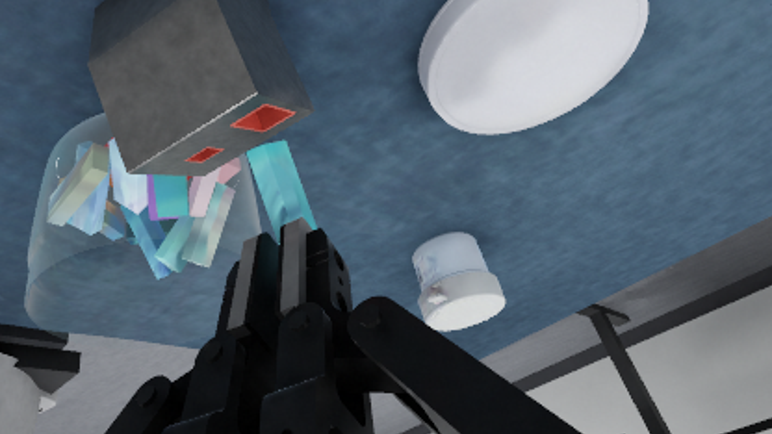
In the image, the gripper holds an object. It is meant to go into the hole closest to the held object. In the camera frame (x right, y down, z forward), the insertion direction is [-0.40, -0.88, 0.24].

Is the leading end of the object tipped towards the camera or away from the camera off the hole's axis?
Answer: towards
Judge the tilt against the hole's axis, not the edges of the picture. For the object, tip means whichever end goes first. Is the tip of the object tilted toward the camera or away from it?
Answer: toward
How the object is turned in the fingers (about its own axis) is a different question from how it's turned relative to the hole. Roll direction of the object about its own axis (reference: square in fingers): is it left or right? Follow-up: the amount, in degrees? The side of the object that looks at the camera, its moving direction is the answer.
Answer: 14 degrees left
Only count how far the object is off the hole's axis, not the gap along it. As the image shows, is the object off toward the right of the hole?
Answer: No
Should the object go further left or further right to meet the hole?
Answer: right
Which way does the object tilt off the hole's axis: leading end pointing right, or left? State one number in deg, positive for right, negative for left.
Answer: 4
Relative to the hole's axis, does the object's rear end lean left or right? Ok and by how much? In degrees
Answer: 4 degrees left
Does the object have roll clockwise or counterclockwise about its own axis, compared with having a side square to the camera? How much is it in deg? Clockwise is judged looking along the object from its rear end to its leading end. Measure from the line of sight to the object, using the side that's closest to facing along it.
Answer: 33 degrees counterclockwise
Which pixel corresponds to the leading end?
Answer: [266, 145]
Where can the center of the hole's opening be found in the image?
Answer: [264, 119]
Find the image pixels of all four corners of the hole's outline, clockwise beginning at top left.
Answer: [233, 125], [265, 105], [292, 113], [263, 130]
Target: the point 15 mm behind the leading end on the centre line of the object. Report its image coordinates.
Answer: [281, 188]
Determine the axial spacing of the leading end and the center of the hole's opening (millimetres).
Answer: 7.8
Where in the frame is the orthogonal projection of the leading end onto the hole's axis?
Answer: [273, 139]
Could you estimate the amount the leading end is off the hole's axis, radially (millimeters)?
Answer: 3.9
